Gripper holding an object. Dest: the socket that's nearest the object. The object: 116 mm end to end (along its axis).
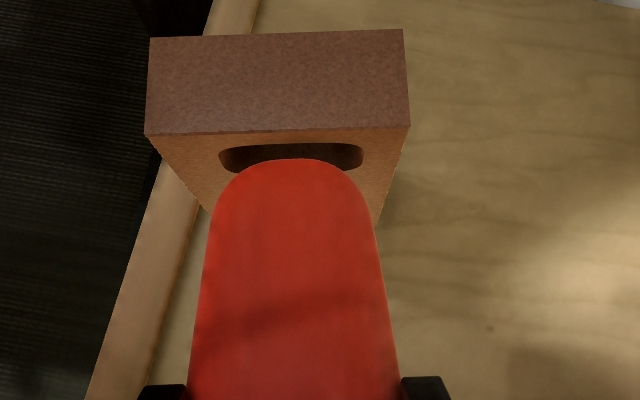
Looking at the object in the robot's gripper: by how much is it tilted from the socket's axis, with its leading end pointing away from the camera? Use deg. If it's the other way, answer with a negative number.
13
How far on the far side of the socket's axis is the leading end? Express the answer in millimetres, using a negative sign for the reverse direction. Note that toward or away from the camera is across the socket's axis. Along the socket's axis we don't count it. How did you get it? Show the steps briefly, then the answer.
Leading end at (291, 171), socket at (292, 160)
Gap along the axis ≈ 6.4 mm
Pushed straight in, it lands at (290, 145)
Its miss has a component of 14.6 px toward the camera
Scale that way ≈ 1.53 px/mm
Offset = 14.6 / 1.53 = 9.5 mm
So: -9.5
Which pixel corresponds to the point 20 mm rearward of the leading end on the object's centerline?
(292, 252)
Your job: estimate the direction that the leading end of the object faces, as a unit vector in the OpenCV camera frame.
[-0.04, -0.87, 0.49]
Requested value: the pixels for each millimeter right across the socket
4.0
